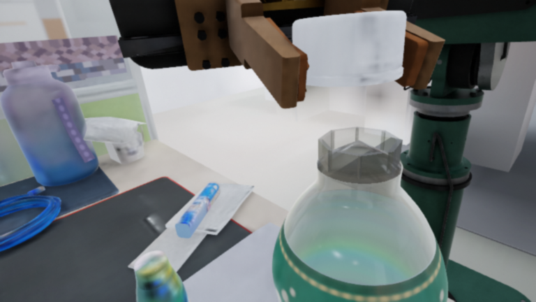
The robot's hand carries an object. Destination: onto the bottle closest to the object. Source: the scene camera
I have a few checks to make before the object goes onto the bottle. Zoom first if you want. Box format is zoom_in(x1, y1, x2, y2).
zoom_in(250, 0, 480, 230)
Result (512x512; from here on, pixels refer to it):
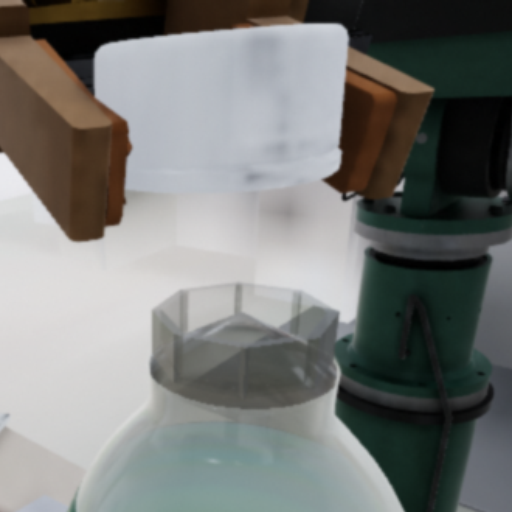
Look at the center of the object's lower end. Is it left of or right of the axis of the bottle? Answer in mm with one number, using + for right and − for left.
-5
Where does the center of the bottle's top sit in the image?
[242, 310]
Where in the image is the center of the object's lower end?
[210, 171]
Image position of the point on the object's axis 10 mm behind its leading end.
[213, 89]
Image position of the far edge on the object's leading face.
[213, 155]
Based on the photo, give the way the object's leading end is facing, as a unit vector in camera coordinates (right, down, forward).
[0.07, 0.92, 0.39]
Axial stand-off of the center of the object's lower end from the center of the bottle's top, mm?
20 mm
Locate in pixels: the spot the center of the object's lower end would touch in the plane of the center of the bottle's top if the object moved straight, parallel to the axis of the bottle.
[206, 311]
